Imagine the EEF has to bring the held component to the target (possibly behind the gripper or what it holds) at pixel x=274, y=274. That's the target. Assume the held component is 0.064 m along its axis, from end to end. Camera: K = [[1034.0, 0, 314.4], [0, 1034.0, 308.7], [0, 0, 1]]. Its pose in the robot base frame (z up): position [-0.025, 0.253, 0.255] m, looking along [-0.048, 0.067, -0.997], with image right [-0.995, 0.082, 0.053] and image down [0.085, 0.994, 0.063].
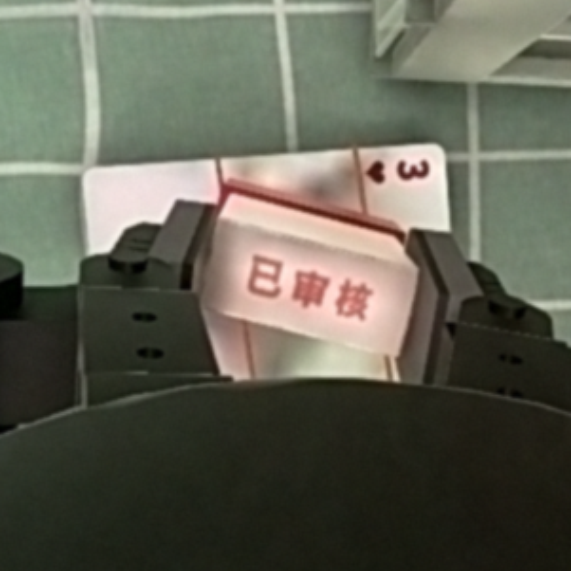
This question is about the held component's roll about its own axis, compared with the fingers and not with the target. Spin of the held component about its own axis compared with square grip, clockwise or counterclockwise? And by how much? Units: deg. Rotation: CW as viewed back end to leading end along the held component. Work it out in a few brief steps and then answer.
Across its leading end, its midline runs from [217, 216] to [385, 260]
Square in the fingers, that would run from [215, 228] to [387, 249]
So it's rolled about 8° clockwise
Answer: Clockwise, 8 degrees
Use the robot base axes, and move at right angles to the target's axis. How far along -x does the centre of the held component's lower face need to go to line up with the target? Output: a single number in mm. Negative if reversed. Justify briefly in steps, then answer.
Move right ≈ -5.8 mm, along [-1.00, 0.08, 0.00]
Move down in the image ≈ 8.3 mm, along [0.08, 1.00, 0.00]
x: -5.8 × -1.0 + 8.3 × 0.08 = 6.5 mm
Answer: -6.5
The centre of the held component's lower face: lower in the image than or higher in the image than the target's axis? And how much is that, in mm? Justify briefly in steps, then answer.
Leading end at [302, 238], target at [274, 274]
Gap along the axis ≈ 17.3 mm
Pushed straight on, it lands at [299, 239]
Its miss has a component of 35.8 px up in the image
Scale that way ≈ 4.29 px/mm
Offset = 35.8 / 4.29 = 8.3 mm
Answer: Higher, 8.3 mm
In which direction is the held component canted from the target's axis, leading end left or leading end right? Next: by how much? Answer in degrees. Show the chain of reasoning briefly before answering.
Leading end at [302, 238]
50 mm back along its center line: [307, 274]
If it were straight, that would be at [314, 237]
The difference has a component of 6.2 px left
At about 5.91 px/mm, that's 6.2 / 5.91 = 1.0 mm
Its back end leans asin(1.0 / 50) = 1° that way, so its leading end points right
Answer: Right, 1 degree
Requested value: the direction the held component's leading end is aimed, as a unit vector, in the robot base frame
[-0.03, -0.12, -0.99]
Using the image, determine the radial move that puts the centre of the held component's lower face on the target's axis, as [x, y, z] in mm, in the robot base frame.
[6.4, 7.8, 0.0]
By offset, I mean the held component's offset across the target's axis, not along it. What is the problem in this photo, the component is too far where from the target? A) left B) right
B
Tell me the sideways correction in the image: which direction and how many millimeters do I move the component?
Left, 5.8 mm
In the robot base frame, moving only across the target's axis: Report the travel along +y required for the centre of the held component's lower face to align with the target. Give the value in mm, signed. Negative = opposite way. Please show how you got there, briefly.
Move right ≈ -5.8 mm, along [-1.00, 0.08, 0.00]
Move down in the image ≈ 8.3 mm, along [0.08, 1.00, 0.00]
y: -5.8 × 0.08 + 8.3 × 1.0 = 7.8 mm
Answer: 7.8
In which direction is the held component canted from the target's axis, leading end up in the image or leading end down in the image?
Up
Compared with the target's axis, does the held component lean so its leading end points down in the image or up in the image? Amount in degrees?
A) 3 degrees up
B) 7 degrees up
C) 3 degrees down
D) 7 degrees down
B
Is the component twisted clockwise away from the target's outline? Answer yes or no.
Yes
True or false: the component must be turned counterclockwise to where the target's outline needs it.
True
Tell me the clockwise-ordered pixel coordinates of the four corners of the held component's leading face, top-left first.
[227, 177], [396, 221], [374, 298], [208, 255]
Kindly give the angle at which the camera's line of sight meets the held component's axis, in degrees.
7 degrees
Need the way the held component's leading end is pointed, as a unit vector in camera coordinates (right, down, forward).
[-0.03, -0.19, 0.98]
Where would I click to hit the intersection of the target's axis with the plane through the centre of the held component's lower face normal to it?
[275, 277]
